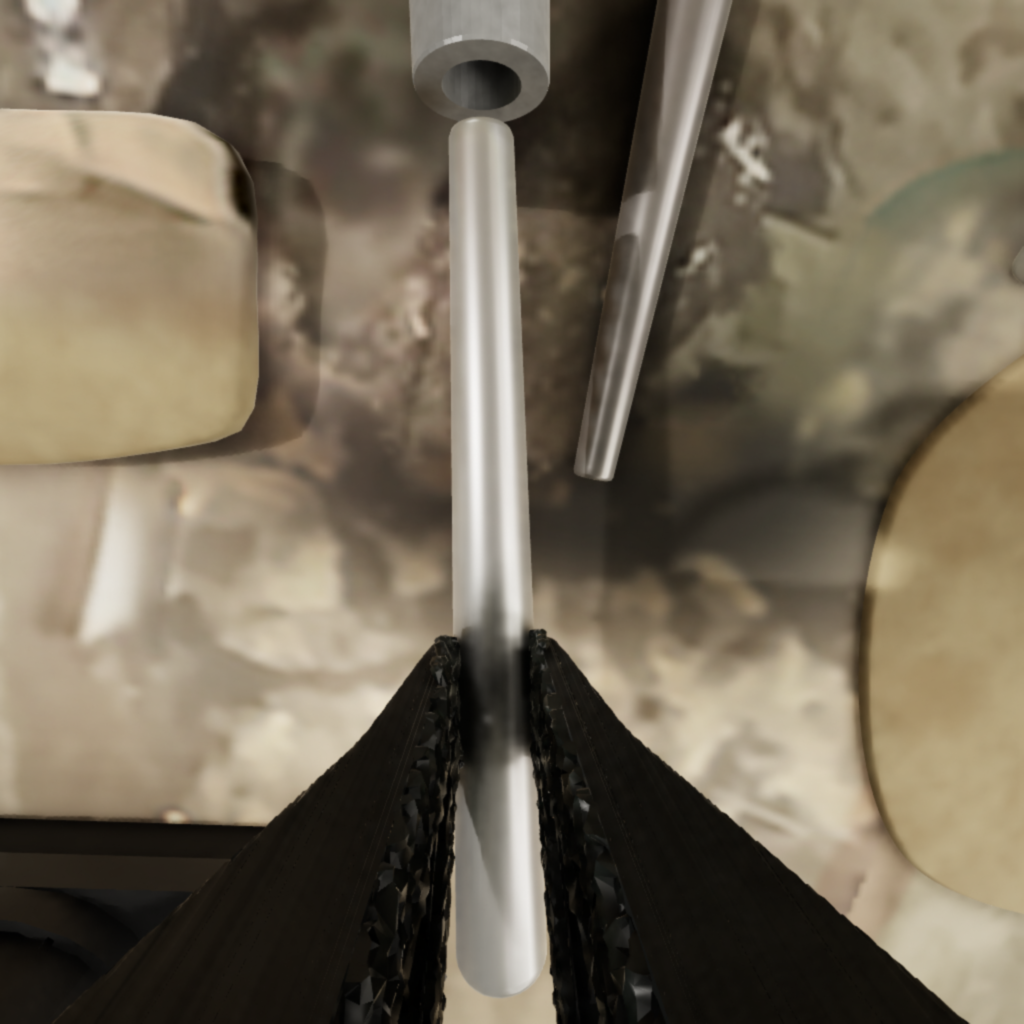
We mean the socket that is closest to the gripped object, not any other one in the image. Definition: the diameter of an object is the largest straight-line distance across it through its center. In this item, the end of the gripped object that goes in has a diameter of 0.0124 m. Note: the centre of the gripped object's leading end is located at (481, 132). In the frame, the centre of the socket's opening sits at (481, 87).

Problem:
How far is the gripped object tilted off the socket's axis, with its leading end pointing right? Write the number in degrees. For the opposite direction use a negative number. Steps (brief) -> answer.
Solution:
Leading end at (481, 132)
50 mm back along its center line: (489, 446)
If it were straight, that would be at (487, 446)
The difference has a component of 1.2 px right
At about 5.7 px/mm, that's 1.2 / 5.7 = 0.2 mm
Its rear end leans asin(0.2 / 50) = 0° that way
Answer: 0

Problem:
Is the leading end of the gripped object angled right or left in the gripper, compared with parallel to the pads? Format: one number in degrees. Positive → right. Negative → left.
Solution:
-1

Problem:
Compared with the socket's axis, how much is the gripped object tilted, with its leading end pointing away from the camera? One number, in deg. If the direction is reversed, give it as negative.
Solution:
1

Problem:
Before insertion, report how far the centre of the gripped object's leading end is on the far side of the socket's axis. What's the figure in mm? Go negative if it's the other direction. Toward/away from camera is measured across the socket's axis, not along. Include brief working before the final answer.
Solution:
Leading end at (481, 132), socket at (481, 87)
Gap along the axis ≈ 8.7 mm
Pushed straight in, it lands at (479, 71)
Its miss has a component of 15.4 px toward the camera
Scale that way ≈ 3.96 px/mm
Offset = 15.4 / 3.96 = 3.9 mm
Answer: -3.9

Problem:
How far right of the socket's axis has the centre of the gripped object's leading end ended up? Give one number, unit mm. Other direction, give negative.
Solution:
-0.2

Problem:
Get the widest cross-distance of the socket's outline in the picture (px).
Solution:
80 px

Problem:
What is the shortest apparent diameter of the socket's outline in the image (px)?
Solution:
50 px

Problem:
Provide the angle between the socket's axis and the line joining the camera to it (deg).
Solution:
61 degrees

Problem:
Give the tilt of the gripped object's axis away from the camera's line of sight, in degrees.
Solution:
63 degrees

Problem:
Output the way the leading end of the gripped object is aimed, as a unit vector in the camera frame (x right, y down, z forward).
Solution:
[-0.02, -0.99, -0.15]

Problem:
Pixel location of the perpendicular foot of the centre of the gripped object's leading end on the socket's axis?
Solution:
(482, 144)
